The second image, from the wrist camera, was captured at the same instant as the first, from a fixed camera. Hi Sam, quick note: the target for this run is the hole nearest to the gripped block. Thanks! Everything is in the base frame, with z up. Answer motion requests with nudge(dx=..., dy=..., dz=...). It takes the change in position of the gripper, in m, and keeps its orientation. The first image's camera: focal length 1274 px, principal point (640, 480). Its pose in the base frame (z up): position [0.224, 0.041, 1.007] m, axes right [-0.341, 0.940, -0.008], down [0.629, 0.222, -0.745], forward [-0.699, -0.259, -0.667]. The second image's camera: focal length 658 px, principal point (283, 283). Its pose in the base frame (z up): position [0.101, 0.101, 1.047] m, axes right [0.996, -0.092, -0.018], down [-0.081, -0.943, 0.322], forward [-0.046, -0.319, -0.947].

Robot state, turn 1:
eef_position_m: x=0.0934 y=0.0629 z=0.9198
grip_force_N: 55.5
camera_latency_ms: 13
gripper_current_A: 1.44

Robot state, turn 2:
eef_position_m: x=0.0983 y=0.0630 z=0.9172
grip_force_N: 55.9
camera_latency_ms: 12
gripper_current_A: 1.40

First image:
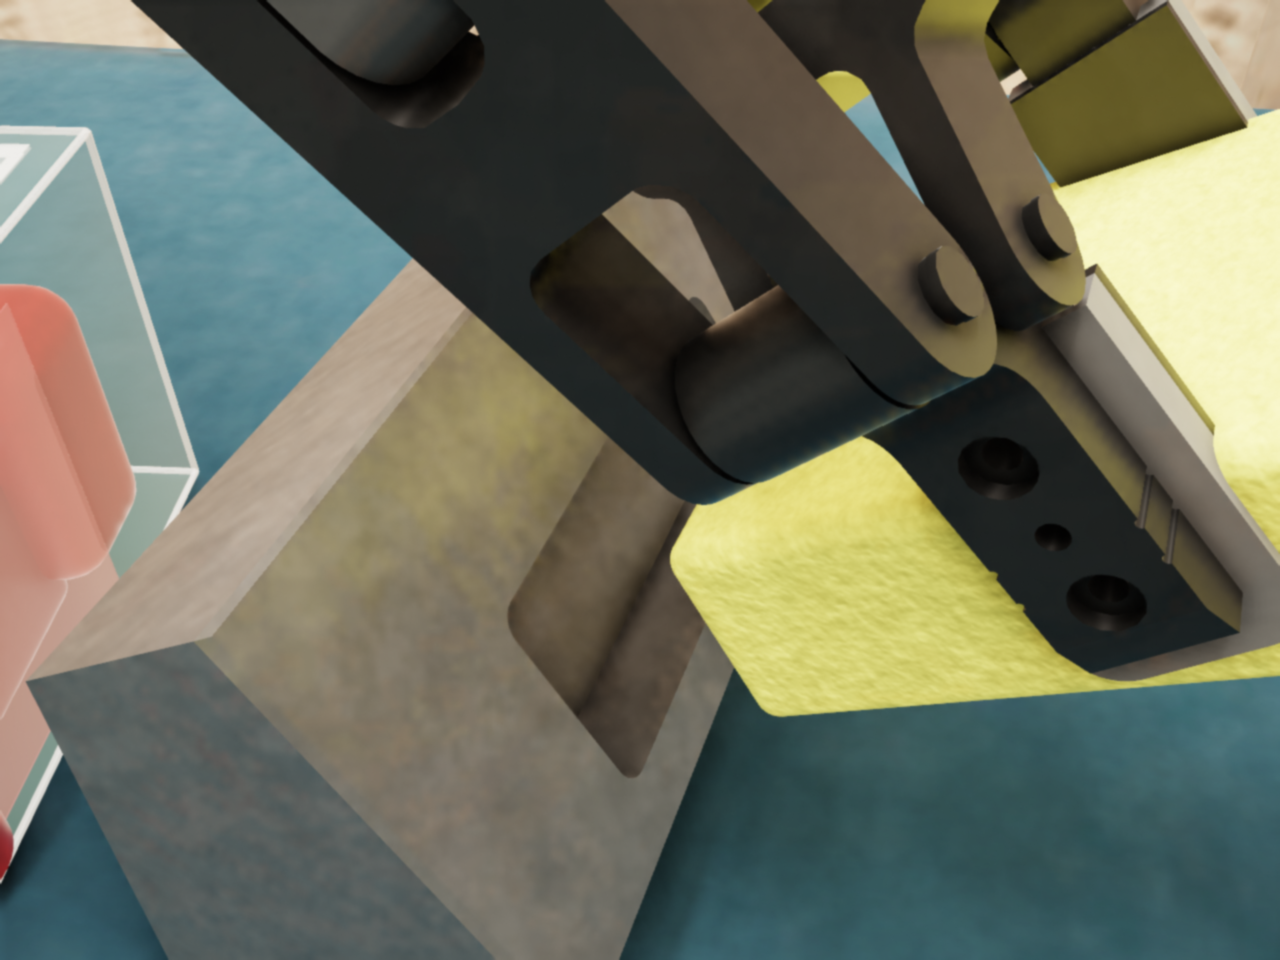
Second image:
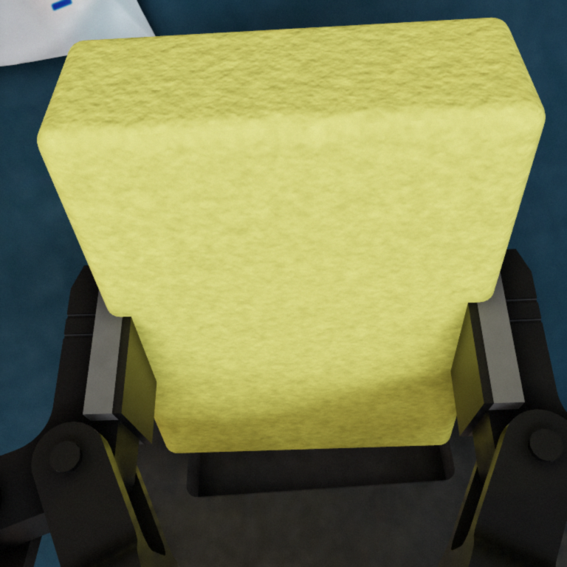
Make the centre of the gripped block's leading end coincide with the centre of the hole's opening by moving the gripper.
nudge(dx=0.0017, dy=-0.0178, dz=-0.0132)
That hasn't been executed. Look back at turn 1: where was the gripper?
x=0.0934 y=0.0629 z=0.9198
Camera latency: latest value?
12 ms
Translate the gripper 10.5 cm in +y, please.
nudge(dx=0.0000, dy=0.1050, dz=0.0000)
